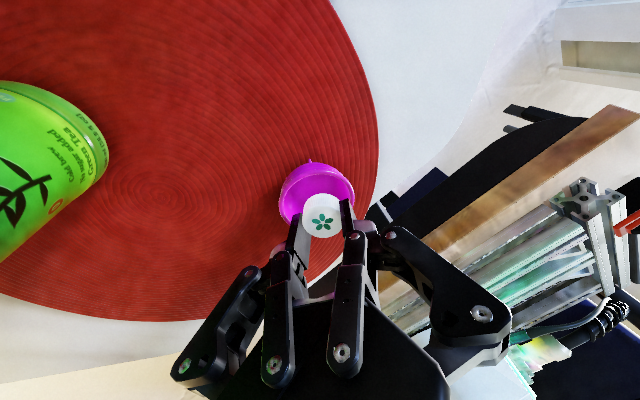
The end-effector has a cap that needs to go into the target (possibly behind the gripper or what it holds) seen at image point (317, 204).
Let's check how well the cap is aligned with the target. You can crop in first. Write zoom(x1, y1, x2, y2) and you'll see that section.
zoom(260, 150, 380, 270)
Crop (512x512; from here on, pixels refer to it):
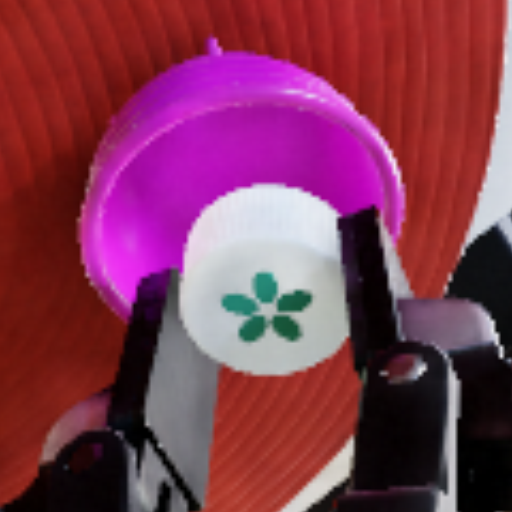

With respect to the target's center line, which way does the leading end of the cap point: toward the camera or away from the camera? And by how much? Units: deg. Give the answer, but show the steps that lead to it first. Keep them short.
Leading end at (269, 254)
10 mm back along its center line: (268, 288)
If it were straight, that would be at (281, 290)
The difference has a component of 4.9 px toward the camera
At about 4.42 px/mm, that's 4.9 / 4.42 = 1.1 mm
Its rear end leans asin(1.1 / 10) = 6° that way, so its leading end points away from the camera
So: away, 6 degrees

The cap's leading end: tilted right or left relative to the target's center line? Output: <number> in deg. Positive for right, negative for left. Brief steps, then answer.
Leading end at (269, 254)
10 mm back along its center line: (268, 288)
If it were straight, that would be at (281, 290)
The difference has a component of 11.6 px left
At about 5.9 px/mm, that's 11.6 / 5.9 = 2.0 mm
Its rear end leans asin(2.0 / 10) = 12° that way, so its leading end points right
So: 12

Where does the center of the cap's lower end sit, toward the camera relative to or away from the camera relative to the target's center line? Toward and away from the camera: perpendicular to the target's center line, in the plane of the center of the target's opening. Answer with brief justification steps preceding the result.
Leading end at (269, 254), target at (247, 234)
Gap along the axis ≈ 5.7 mm
Pushed straight in, it lands at (263, 235)
Its miss has a component of 6.4 px away from the camera
Scale that way ≈ 4.31 px/mm
Offset = 6.4 / 4.31 = 1.5 mm
So: away

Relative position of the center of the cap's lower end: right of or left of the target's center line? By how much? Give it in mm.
right, 2.7 mm

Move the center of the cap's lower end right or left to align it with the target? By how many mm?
left, 2.7 mm

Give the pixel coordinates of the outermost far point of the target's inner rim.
(279, 335)

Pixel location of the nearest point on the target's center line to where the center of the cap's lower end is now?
(253, 253)
